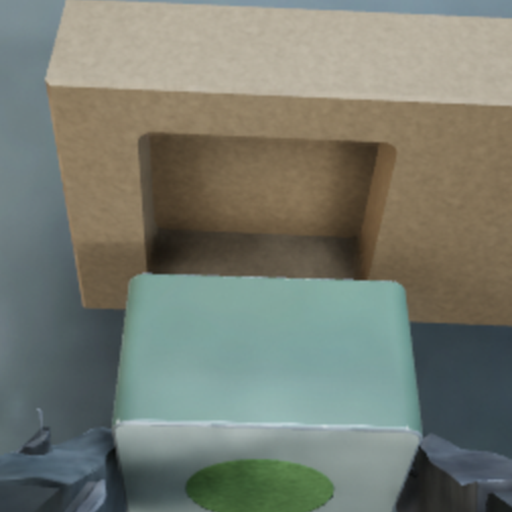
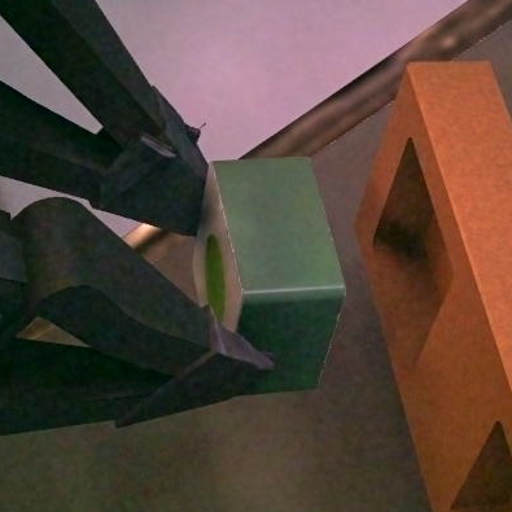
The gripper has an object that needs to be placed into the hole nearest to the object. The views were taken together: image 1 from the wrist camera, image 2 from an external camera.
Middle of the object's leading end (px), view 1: (262, 347)
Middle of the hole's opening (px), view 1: (261, 221)
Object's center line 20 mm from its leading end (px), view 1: (261, 479)
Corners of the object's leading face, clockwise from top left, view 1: (128, 271), (407, 279), (370, 410), (143, 403)
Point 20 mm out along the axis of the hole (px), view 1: (260, 326)
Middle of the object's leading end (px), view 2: (313, 274)
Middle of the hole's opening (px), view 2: (409, 257)
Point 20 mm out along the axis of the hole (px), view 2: (321, 262)
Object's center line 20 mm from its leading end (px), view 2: (221, 280)
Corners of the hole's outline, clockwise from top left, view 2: (410, 132), (454, 274), (409, 379), (371, 243)
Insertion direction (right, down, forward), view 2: [0.95, -0.05, 0.30]
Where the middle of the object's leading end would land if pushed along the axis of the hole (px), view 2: (406, 269)
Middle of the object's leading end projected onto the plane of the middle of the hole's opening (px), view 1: (263, 235)

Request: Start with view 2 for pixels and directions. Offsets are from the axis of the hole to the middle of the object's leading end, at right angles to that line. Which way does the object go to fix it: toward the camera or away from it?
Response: Toward the camera, 3 mm.

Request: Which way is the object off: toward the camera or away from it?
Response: Away from the camera, 3 mm.

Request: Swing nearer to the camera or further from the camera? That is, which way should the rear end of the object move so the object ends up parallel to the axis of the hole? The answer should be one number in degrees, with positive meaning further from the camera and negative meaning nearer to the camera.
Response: -1

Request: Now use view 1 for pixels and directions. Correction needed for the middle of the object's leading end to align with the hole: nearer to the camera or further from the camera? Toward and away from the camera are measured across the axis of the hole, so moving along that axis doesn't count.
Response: Nearer

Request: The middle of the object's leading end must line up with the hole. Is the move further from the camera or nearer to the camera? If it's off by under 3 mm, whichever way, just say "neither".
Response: Nearer
